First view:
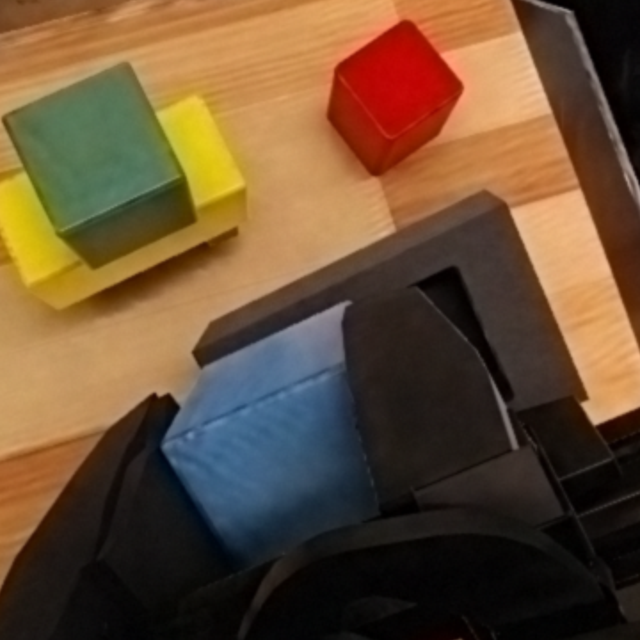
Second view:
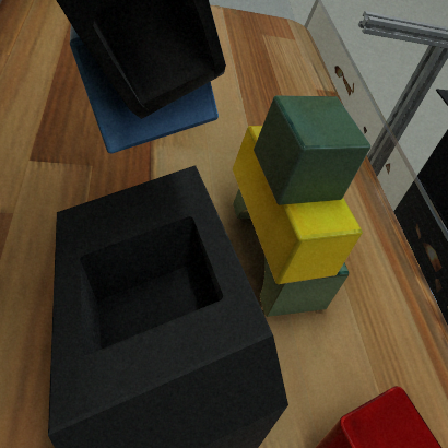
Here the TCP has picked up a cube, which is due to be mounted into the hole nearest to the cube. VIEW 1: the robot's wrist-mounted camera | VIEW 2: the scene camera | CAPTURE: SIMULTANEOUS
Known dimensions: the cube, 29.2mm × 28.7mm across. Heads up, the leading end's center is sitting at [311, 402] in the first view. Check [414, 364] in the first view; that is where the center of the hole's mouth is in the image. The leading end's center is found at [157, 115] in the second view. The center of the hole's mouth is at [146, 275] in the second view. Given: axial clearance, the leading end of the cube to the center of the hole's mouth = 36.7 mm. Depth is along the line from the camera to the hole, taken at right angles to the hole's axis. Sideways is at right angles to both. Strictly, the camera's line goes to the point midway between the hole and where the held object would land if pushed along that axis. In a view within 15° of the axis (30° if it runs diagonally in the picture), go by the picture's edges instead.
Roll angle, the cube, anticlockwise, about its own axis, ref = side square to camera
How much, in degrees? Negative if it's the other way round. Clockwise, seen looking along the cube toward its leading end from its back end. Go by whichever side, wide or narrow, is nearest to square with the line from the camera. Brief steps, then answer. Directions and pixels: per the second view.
Across its leading end, its midline runs from [105, 131] to [207, 99]
Square to the camera, that would run from [105, 130] to [207, 100]
So it's rolled about 2° anticlockwise
=> 2

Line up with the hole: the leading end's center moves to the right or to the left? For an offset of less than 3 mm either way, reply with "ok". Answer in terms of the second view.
Left

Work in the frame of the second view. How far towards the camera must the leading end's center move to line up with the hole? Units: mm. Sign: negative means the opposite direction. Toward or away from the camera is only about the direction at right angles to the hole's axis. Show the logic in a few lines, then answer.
The second view: leading end at [157, 115], hole at [146, 275]
The first view: leading end at [311, 402], hole at [414, 364]
Let g be the gap along the axis, d the offset away from the second view's camera, and s the offset to the right in the second view
s ≈ 15.3 mm
In the second view it looks 37.3 mm out along the axis: 0.74 g + 0.67 d - 0.05 s = 37.3
In the first view it looks -18.9 mm across the axis (right is positive): -0.98 d - 0.21 s = -18.9
Solving: g = 36.9 mm, d = 16.0 mm
=> 16.0

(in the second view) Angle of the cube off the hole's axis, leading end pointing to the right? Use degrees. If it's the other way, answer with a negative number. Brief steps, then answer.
Leading end at [157, 115]
10 mm back along its center line: [148, 82]
If it were straight, that would be at [148, 82]
The difference has a component of 0.3 px to the left
At about 3.82 px/mm, that's 0.3 / 3.82 = 0.1 mm
Its back end leans asin(0.1 / 10) = 1° that way, so its leading end points to the right
=> 1
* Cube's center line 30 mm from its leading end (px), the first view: [297, 492]
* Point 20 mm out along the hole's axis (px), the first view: [423, 399]
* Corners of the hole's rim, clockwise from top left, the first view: [310, 331], [456, 263], [517, 398], [376, 456]
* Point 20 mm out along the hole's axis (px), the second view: [126, 217]
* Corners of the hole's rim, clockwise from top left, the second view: [79, 256], [192, 215], [224, 298], [82, 357]
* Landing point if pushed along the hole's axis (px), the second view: [186, 219]
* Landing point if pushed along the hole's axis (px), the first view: [319, 337]
